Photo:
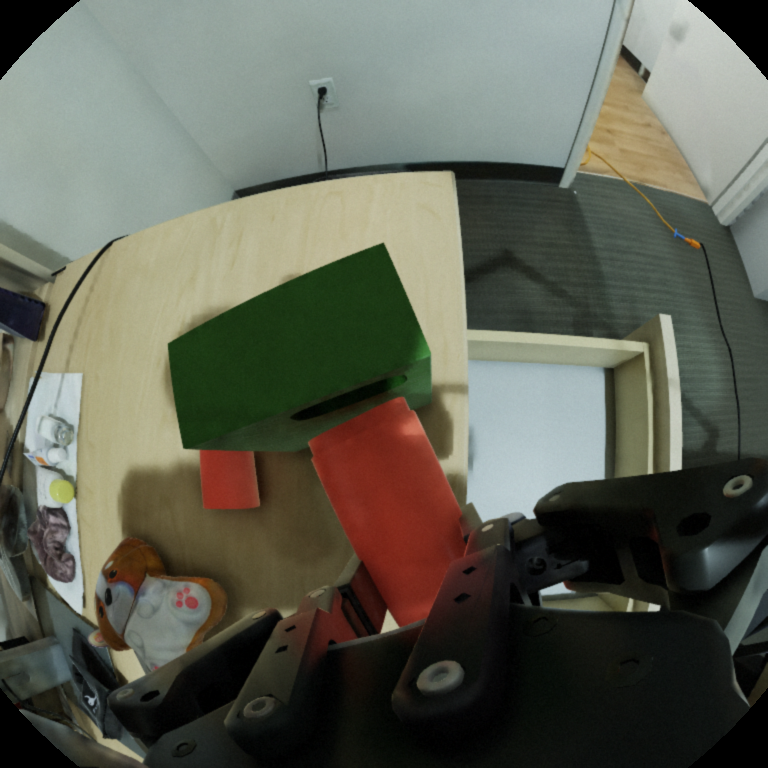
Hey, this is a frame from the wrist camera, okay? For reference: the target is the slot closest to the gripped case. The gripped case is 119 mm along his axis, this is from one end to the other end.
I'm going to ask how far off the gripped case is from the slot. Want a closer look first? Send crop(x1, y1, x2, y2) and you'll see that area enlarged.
crop(150, 320, 510, 680)
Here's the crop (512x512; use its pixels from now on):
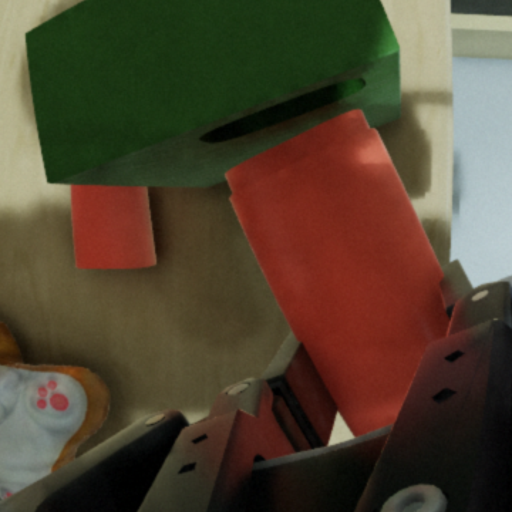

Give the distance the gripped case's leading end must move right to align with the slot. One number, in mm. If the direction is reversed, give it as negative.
-0.2

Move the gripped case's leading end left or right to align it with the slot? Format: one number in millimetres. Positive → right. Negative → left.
-0.2

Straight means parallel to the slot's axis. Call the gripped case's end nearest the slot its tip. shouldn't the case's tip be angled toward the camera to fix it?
yes

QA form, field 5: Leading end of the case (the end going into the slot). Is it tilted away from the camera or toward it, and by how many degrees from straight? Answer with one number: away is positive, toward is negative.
2°

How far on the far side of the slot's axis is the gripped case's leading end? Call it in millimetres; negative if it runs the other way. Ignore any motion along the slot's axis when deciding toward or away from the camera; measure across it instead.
10.7

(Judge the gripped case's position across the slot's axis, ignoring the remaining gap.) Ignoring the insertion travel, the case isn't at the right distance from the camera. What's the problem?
It's too far from the camera.

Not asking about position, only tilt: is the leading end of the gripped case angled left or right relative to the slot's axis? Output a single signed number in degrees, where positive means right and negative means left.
-6

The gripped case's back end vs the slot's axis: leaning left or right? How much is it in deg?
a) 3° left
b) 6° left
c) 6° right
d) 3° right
c

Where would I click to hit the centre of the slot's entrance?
(282, 112)

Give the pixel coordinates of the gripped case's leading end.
(293, 144)

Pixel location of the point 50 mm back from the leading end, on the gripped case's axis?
(374, 314)

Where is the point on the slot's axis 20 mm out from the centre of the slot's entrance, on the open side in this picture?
(308, 190)

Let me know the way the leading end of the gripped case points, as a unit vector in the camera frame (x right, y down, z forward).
[-0.42, -0.87, 0.24]

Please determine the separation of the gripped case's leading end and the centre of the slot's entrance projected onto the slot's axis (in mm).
6.6 mm

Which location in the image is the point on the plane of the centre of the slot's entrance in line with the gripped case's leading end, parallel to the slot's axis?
(285, 120)
